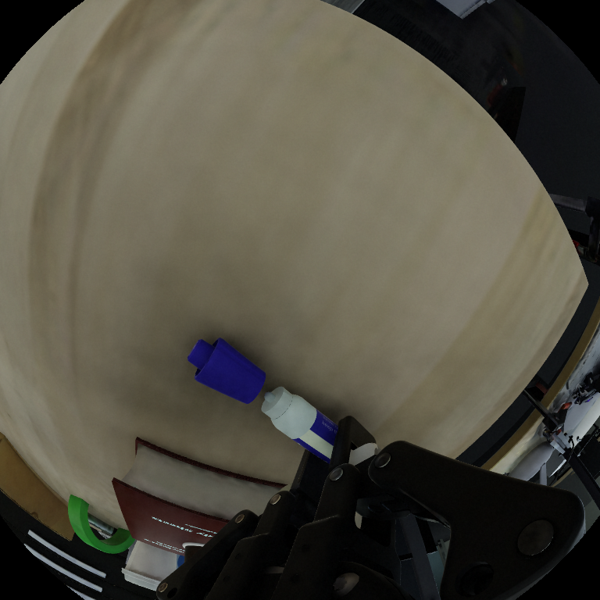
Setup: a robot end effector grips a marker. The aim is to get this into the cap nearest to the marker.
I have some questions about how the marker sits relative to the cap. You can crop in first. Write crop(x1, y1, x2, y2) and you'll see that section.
crop(220, 330, 350, 460)
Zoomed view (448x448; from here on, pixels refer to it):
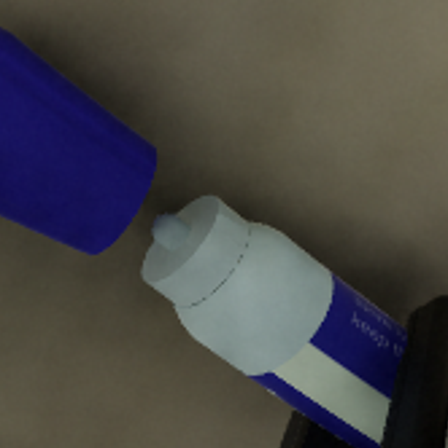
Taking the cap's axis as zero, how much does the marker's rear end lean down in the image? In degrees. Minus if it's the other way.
+10
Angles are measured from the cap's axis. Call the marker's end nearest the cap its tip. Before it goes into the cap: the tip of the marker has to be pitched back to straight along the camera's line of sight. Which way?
Toward the lens
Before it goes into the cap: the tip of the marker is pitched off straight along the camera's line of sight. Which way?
Away from the lens
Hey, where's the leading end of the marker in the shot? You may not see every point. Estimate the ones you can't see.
[156, 219]
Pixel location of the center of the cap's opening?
[118, 198]
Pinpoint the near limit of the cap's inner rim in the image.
[136, 208]
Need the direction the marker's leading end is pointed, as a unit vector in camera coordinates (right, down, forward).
[-0.69, -0.70, -0.18]
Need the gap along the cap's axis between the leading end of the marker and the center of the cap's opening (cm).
0.54 cm
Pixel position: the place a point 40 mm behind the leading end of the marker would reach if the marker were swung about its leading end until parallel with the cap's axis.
[396, 342]
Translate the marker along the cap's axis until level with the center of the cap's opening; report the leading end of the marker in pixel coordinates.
[118, 197]
